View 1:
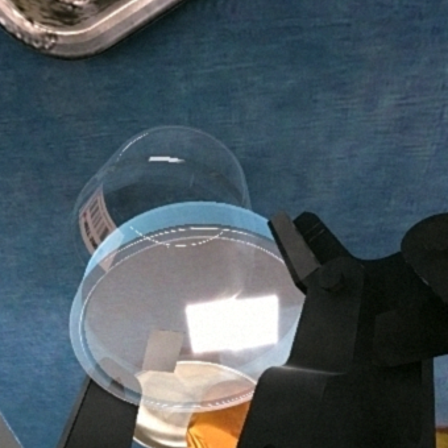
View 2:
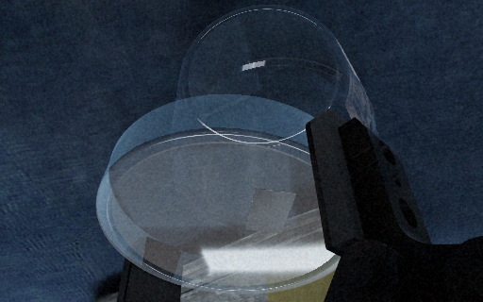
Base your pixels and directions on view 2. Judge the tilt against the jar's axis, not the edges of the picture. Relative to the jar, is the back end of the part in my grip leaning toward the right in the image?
No
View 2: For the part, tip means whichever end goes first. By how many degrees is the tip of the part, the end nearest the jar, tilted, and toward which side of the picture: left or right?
6° to the right
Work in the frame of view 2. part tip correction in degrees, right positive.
-6
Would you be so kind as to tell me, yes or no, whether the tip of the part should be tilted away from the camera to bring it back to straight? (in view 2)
Yes
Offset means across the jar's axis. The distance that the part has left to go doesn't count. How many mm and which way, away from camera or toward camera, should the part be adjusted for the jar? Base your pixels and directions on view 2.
6.2 mm away from the camera.
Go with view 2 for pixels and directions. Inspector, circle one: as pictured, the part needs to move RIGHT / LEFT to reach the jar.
Right
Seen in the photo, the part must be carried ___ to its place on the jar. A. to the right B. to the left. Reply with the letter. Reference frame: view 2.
A
